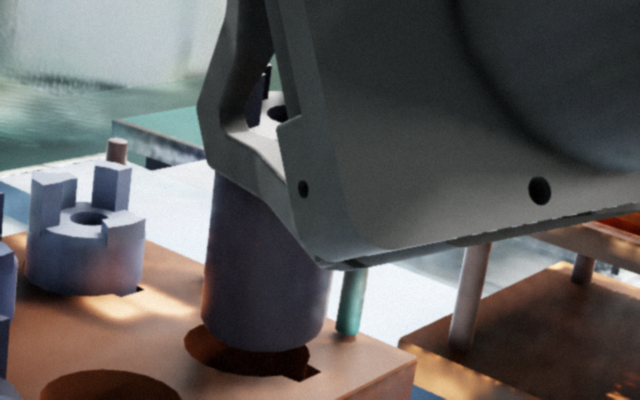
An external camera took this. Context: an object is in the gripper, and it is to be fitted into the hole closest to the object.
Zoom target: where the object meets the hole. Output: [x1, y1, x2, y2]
[130, 160, 370, 400]
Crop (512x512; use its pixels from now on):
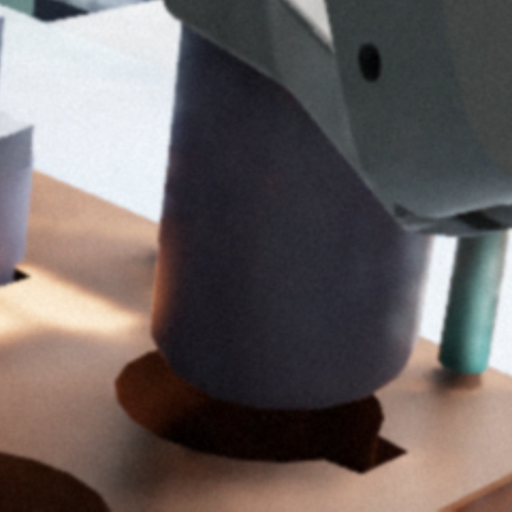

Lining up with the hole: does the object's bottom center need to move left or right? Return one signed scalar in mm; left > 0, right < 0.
0

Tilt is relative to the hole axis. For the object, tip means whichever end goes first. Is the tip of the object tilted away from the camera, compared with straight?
Yes

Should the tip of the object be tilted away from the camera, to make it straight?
No

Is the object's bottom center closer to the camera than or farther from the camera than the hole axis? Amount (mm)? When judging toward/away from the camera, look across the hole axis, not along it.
Farther, 3 mm

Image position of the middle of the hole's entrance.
(266, 405)

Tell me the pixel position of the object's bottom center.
(280, 339)

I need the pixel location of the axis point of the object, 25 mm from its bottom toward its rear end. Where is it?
(306, 137)

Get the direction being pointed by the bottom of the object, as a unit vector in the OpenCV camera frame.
[-0.13, 0.88, 0.45]

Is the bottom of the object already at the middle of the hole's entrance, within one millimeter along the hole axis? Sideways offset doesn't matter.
No

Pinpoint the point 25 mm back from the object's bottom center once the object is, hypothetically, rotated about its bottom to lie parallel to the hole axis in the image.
(310, 122)

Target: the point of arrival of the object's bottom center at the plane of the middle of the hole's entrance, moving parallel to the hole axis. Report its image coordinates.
(272, 395)

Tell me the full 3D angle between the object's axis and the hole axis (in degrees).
9.0 degrees
